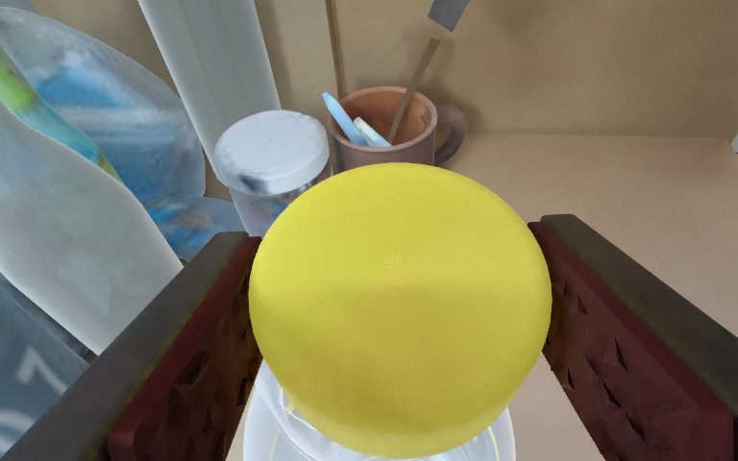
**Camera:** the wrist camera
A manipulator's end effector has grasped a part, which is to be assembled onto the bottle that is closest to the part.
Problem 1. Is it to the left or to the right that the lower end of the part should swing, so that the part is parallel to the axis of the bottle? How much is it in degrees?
1° right
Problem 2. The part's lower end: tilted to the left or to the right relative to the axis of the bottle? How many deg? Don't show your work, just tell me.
1° left
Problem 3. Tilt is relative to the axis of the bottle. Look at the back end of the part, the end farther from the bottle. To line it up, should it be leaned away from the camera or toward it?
Away
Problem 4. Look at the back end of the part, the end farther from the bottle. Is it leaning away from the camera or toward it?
Toward it
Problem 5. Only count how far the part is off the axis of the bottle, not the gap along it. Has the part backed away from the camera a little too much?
No
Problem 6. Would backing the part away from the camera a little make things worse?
No
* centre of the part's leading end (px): (396, 319)
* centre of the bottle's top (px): (359, 327)
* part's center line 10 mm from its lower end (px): (396, 290)
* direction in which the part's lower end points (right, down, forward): [0.05, 0.59, 0.81]
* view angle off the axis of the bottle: 29°
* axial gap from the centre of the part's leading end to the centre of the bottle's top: 3 mm
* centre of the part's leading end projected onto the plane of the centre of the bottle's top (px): (397, 328)
